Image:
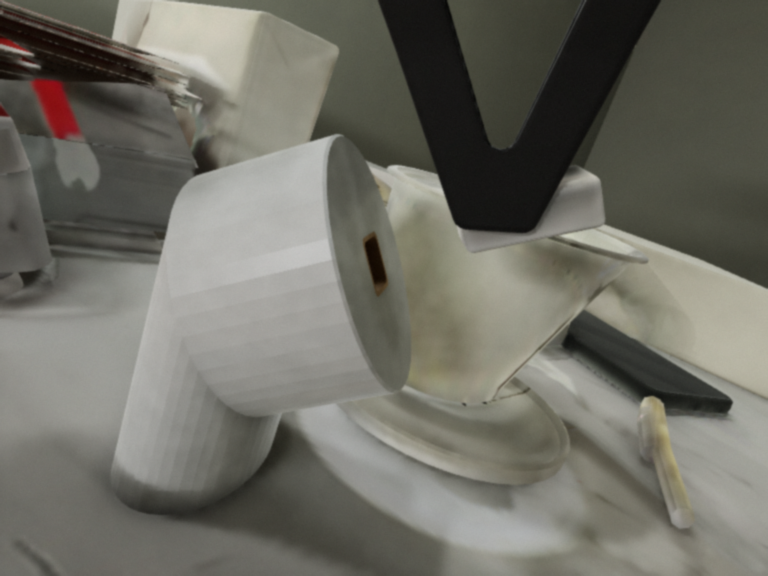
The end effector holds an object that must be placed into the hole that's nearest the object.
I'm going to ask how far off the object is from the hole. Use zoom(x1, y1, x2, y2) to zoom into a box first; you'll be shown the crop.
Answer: zoom(160, 60, 600, 500)
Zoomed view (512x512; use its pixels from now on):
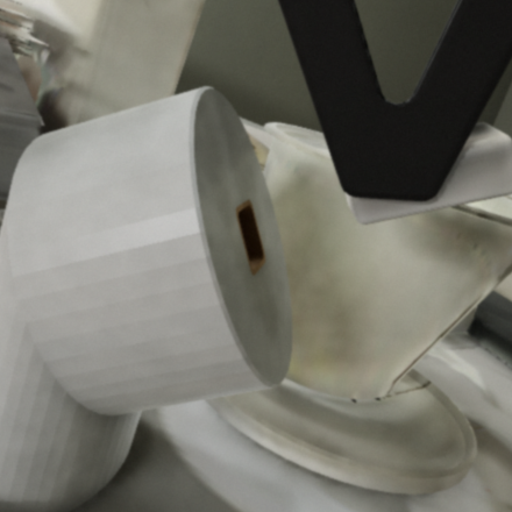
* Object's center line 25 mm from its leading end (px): (493, 156)
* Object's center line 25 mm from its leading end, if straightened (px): (493, 156)
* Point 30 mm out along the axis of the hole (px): (404, 200)
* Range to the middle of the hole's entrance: 12.6 cm
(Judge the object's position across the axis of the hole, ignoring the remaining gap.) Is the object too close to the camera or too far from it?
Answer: Too close
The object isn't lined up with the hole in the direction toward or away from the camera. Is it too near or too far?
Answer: Too near
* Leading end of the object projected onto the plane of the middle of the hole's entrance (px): (232, 219)
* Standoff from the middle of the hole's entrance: 20.3 mm
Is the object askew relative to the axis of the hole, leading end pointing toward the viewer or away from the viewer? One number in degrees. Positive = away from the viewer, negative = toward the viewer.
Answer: 0
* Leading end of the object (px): (343, 192)
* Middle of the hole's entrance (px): (251, 236)
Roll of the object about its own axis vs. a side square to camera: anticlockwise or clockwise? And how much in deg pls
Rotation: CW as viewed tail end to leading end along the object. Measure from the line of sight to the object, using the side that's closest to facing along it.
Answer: Anticlockwise, 18 deg
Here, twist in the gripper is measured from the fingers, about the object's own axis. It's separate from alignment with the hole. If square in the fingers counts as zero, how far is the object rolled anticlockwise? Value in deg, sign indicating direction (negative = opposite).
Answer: +11
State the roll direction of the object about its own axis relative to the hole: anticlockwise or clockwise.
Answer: Anticlockwise
